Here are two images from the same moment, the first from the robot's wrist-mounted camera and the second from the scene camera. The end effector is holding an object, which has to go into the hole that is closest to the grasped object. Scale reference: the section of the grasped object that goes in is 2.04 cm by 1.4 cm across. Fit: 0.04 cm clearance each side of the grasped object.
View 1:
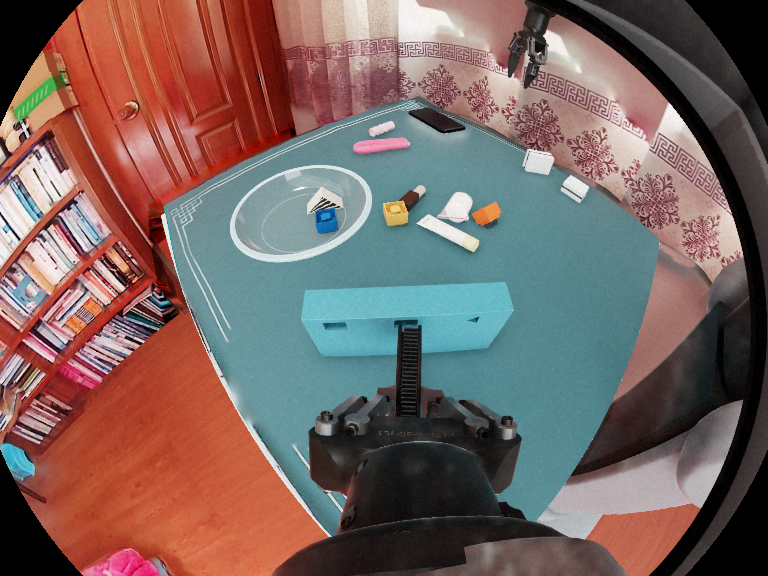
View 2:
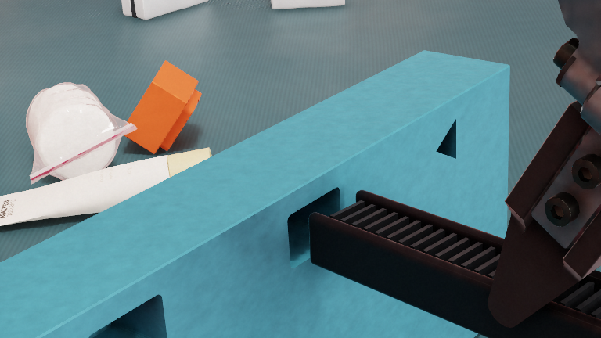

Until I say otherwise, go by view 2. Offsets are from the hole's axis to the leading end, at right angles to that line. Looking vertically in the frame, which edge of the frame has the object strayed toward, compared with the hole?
The top edge
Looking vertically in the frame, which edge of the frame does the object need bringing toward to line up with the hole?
The bottom edge
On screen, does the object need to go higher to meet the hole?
No
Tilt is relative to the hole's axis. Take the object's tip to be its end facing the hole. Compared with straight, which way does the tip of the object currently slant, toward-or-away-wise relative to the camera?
Away from the camera
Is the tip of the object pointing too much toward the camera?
No
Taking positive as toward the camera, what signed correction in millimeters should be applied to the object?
+2.4 mm
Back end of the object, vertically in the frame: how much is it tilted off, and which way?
3°, down
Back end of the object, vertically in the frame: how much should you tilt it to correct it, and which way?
3°, up
